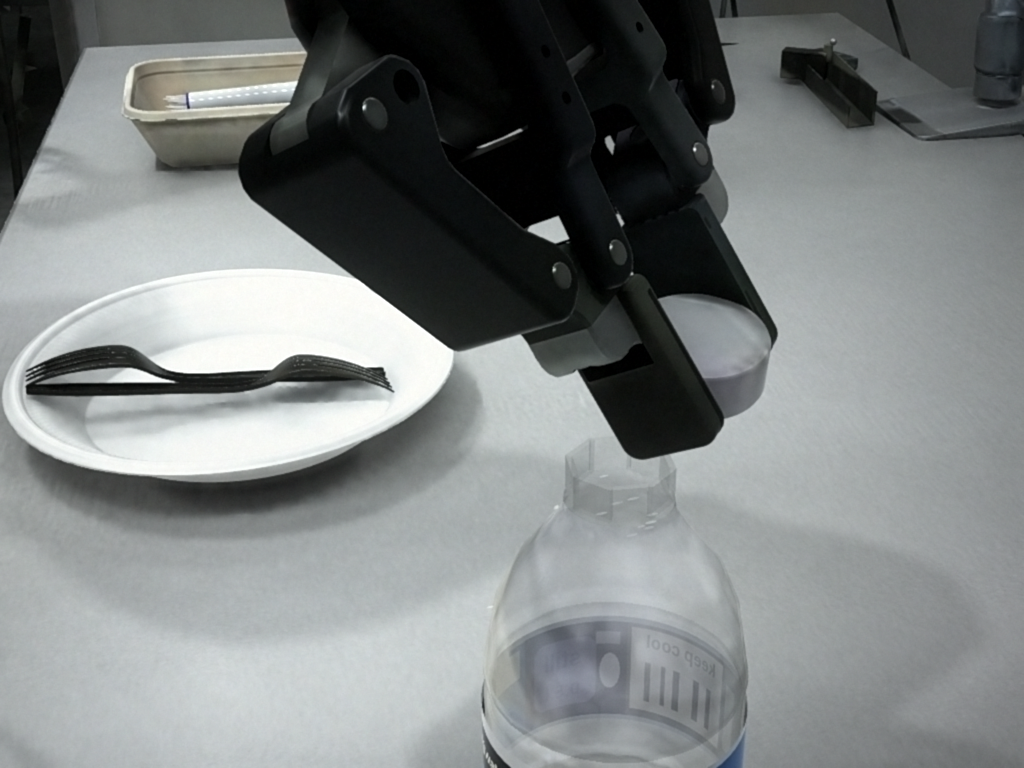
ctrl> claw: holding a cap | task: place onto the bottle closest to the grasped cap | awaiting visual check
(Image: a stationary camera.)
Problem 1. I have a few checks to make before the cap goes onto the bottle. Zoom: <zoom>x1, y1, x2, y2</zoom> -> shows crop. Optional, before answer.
<zoom>430, 140, 870, 580</zoom>
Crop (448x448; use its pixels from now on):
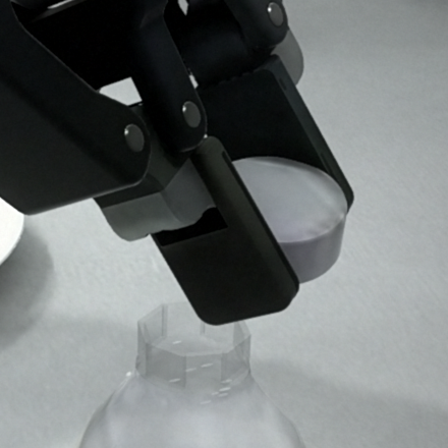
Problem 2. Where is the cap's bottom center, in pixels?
[268, 242]
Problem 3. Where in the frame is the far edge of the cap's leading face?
[269, 200]
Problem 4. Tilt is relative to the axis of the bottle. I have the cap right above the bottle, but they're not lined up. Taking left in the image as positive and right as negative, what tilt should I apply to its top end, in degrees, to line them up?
3°
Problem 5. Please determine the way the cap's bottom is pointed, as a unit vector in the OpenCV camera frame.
[-0.02, 0.78, 0.63]
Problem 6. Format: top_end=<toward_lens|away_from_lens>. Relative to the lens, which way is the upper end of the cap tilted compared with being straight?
top_end=toward_lens
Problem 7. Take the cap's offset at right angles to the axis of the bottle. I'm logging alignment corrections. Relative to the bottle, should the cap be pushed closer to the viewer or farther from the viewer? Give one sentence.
It should be pushed closer to the viewer.
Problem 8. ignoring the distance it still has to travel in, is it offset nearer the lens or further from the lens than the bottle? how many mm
further from the lens, 3.0 mm
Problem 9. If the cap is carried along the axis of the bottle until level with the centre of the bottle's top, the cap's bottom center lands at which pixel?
[264, 323]
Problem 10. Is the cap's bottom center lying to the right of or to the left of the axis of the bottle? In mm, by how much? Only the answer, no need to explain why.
Right, 15.0 mm
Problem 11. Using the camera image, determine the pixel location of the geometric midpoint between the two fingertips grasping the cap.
[282, 263]
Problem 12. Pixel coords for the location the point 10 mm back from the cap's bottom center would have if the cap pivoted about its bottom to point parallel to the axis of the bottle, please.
[271, 199]
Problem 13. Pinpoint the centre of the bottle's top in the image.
[193, 327]
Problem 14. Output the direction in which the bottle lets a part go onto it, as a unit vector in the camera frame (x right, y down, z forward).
[0.01, 0.89, 0.46]
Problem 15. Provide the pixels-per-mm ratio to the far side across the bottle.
2.4
